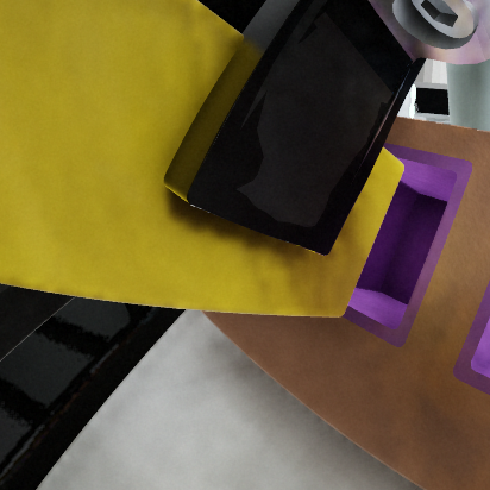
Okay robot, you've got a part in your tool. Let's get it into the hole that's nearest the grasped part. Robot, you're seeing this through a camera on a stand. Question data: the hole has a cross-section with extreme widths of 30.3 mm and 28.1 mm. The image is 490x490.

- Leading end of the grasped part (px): (320, 218)
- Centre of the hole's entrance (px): (368, 229)
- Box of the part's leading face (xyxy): [249, 134, 408, 319]
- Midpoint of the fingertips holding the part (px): (187, 191)
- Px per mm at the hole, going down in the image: 5.2
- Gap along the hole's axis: 7.5 mm
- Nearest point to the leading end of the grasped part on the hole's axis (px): (345, 219)
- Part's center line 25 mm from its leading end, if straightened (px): (211, 174)
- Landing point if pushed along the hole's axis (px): (344, 227)

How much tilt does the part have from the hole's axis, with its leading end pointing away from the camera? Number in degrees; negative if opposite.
5.9

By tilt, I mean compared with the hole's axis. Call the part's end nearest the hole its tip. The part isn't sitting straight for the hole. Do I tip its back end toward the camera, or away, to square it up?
Away

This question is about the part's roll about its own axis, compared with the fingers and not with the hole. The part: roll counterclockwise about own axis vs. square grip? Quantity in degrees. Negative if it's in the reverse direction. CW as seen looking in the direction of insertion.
0.6

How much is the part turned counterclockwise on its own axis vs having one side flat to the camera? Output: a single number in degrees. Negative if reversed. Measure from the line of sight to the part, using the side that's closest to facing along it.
-2.5

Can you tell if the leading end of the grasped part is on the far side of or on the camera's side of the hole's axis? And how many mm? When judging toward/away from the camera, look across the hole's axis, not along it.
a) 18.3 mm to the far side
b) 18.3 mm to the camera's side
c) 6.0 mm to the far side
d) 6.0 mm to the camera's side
c

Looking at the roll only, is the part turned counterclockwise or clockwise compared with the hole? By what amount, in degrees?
1.3° clockwise
